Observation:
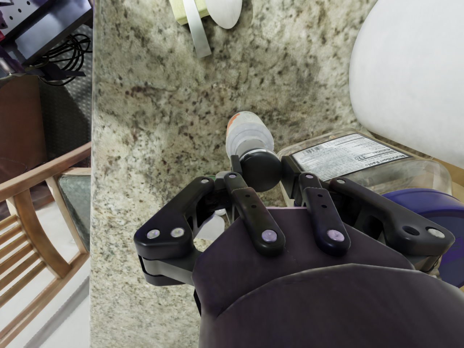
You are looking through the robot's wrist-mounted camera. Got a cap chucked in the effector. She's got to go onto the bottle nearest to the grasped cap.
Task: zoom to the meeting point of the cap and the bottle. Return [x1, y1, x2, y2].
[210, 80, 310, 180]
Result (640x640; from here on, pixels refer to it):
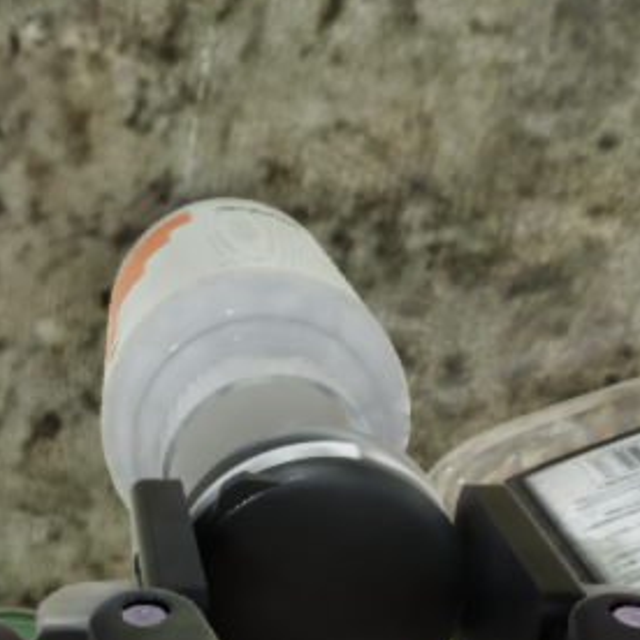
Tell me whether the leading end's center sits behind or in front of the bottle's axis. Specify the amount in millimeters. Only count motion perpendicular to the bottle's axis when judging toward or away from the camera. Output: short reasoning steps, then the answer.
Leading end at (306, 553), bottle at (270, 480)
Gap along the axis ≈ 5.1 mm
Pushed straight on, it lands at (302, 538)
Its miss has a component of 64.9 px away from the viewer
Scale that way ≈ 6.28 px/mm
Offset = 64.9 / 6.28 = 10.3 mm
So: 10.3 mm behind
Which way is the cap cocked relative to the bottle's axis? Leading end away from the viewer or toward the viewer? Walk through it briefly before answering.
Leading end at (306, 553)
10 mm back along its center line: (316, 588)
If it were straight, that would be at (316, 583)
The difference has a component of 5.5 px away from the viewer
At about 6.5 px/mm, that's 5.5 / 6.5 = 0.8 mm
Its rear end leans asin(0.8 / 10) = 5° that way, so its leading end points toward the viewer
So: toward
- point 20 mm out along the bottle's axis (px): (285, 536)
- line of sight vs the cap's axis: 30°
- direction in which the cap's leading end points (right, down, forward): [-0.01, -0.52, 0.85]
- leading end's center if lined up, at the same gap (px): (273, 493)
